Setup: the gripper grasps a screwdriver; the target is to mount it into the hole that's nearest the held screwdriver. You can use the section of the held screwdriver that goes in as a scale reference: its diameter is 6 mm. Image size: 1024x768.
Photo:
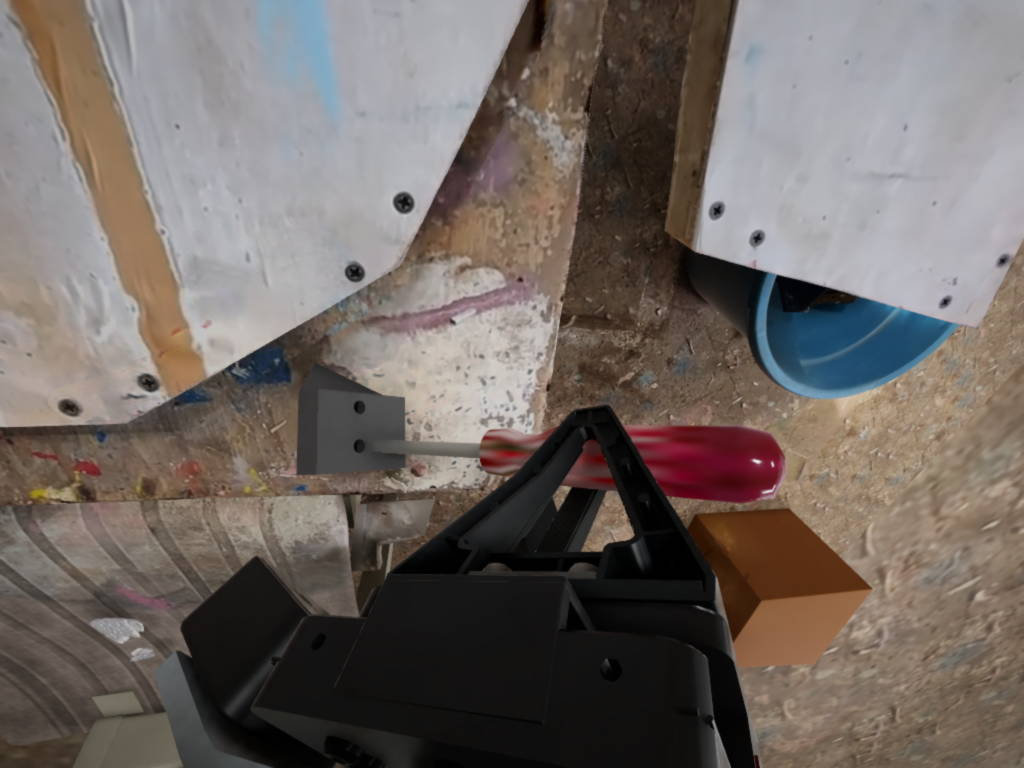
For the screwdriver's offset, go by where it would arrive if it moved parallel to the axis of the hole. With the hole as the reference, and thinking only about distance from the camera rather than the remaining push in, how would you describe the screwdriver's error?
Further from the camera than the target
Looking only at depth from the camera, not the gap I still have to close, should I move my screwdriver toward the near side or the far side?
Toward the near side.
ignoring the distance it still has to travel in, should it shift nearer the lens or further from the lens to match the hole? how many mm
nearer the lens, 3.9 mm
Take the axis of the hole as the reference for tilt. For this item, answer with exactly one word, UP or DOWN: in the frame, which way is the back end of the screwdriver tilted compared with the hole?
DOWN
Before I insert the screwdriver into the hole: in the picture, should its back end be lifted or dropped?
Lifted
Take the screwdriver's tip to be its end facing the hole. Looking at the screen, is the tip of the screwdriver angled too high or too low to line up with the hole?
Too high
